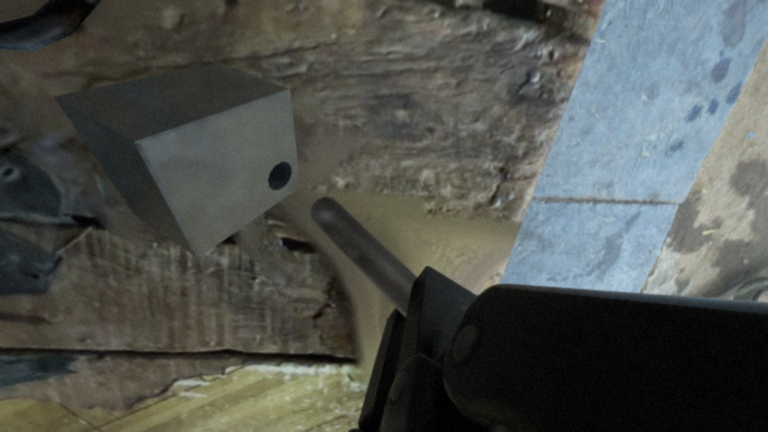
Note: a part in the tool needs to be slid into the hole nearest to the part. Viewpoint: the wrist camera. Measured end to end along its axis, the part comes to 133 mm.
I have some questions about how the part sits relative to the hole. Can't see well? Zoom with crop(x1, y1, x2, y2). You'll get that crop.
crop(200, 100, 450, 350)
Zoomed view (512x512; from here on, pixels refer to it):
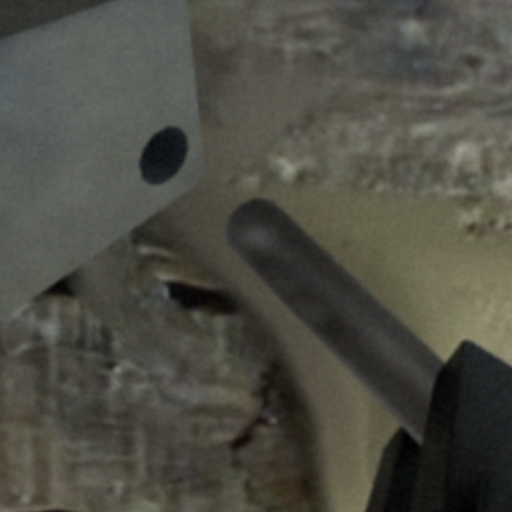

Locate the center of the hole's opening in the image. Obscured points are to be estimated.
(164,156)

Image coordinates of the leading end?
(241,214)

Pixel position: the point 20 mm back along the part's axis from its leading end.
(308,278)

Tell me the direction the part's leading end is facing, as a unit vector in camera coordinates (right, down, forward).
[-0.70, -0.59, 0.39]

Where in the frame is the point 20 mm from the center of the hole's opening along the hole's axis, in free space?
(236,192)

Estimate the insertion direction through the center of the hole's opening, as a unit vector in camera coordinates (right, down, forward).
[-0.86, -0.42, 0.29]

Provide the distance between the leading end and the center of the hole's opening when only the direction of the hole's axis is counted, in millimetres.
27.1

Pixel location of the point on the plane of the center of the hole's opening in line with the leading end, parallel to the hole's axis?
(138,161)

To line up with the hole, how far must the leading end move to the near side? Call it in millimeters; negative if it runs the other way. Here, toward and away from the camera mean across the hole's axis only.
-6.5

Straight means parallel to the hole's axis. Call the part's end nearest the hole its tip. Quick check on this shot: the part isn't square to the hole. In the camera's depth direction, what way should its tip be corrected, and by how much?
Toward the camera, 6°

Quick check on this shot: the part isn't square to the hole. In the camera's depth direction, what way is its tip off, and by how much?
Away from the camera, 6°
